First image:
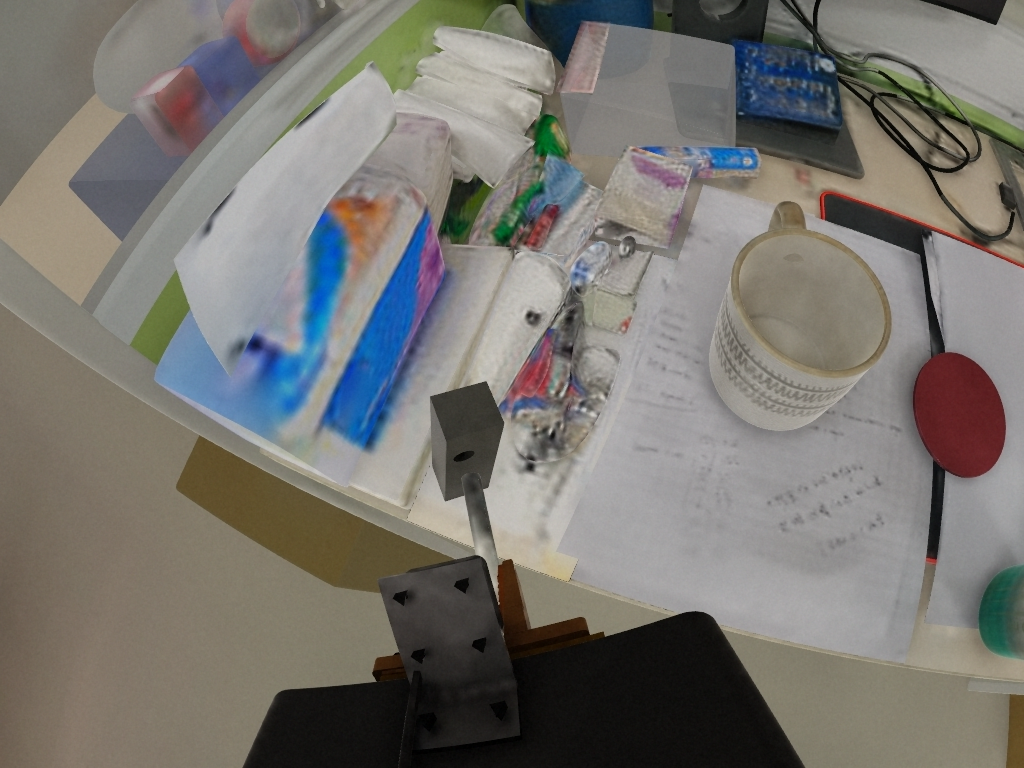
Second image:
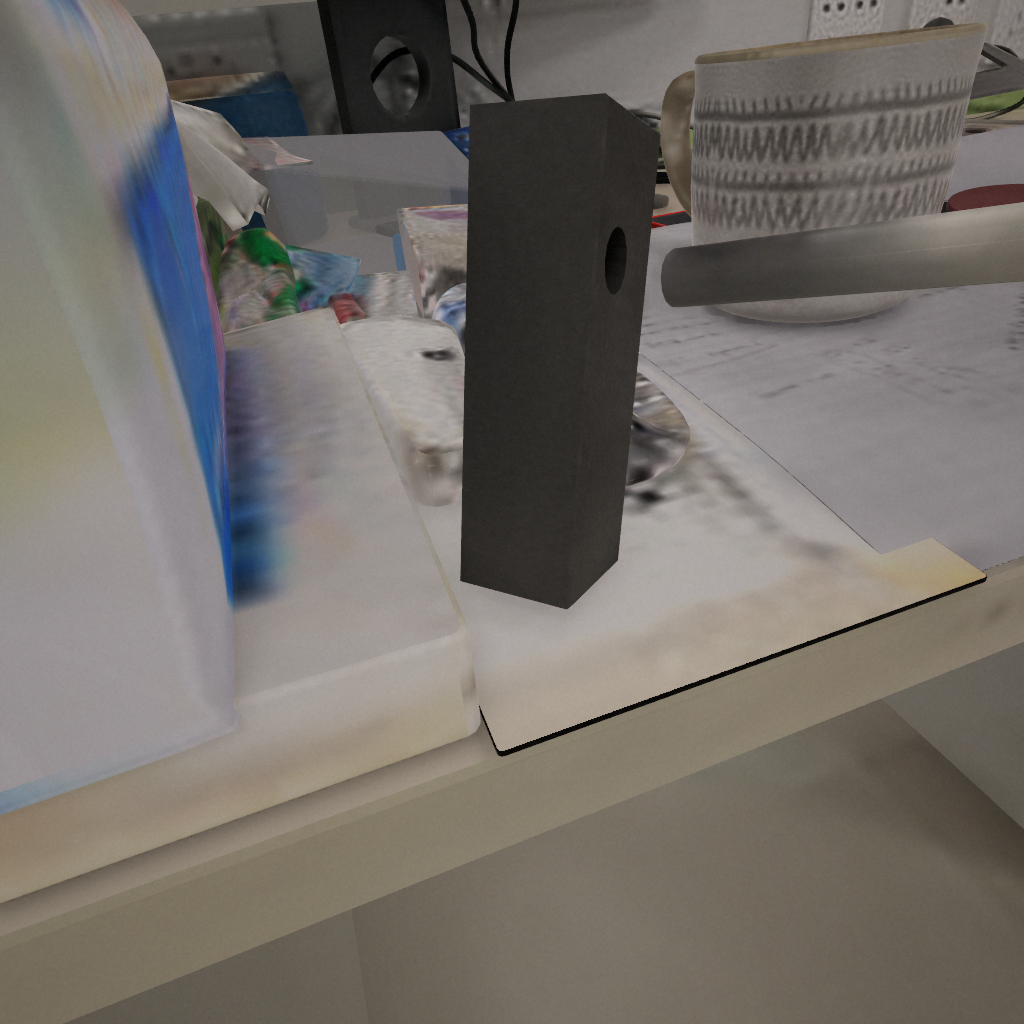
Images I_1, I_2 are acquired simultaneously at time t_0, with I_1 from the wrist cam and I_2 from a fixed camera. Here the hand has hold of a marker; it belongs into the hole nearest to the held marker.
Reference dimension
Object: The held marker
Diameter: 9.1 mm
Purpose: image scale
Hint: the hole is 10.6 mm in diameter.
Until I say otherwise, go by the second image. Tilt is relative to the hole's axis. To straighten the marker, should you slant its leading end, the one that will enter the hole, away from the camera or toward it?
toward
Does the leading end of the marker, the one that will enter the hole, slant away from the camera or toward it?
away
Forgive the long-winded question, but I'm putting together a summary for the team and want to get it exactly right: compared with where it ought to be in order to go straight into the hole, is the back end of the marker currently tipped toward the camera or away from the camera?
Toward
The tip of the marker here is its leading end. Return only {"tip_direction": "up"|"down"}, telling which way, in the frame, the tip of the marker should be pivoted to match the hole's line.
{"tip_direction": "up"}
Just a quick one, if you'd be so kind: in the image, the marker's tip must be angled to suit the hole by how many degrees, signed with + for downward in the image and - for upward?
-7°
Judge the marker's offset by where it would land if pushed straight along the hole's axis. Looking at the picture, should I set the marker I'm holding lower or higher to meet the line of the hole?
higher
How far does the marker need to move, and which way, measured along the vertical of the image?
2.5 mm toward the top
